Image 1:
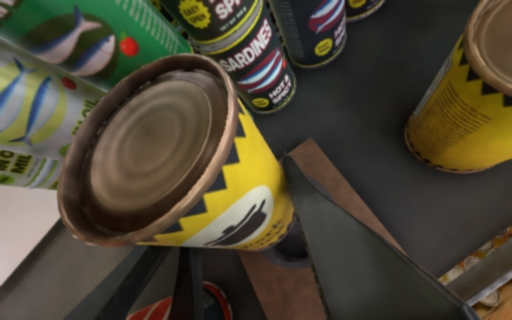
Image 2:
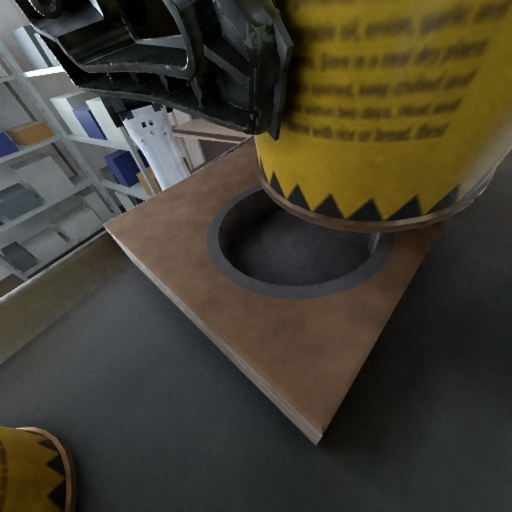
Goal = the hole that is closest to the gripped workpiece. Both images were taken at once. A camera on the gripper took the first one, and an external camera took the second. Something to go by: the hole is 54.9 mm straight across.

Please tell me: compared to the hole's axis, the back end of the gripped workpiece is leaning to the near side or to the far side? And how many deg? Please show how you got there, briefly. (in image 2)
If it were straight, the gripped workpiece would be seen about 66° from end-on
It's seen about 57° from end-on
Its back end leans 66 - 57 = 9° to the near side, so its leading end points to the far side
=> 9 deg to the near side

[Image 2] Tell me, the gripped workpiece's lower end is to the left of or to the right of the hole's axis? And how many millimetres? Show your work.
Leading end at (358, 154), hole at (293, 222)
Gap along the axis ≈ 23.2 mm
Pushed straight in, it lands at (346, 223)
Its miss has a component of 52.4 px right
Scale that way ≈ 2.99 px/mm
Offset = 52.4 / 2.99 = 17.5 mm
=> 17.5 mm right
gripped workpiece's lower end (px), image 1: (254, 203)
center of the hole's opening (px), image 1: (289, 217)
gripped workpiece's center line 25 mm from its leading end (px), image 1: (238, 193)
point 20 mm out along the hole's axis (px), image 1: (280, 218)
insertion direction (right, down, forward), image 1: [0.41, 0.25, 0.88]
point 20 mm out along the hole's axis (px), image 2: (291, 168)
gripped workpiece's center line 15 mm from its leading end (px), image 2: (373, 87)
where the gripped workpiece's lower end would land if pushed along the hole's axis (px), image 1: (267, 205)

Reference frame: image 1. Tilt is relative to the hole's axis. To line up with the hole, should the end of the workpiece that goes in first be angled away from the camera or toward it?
toward
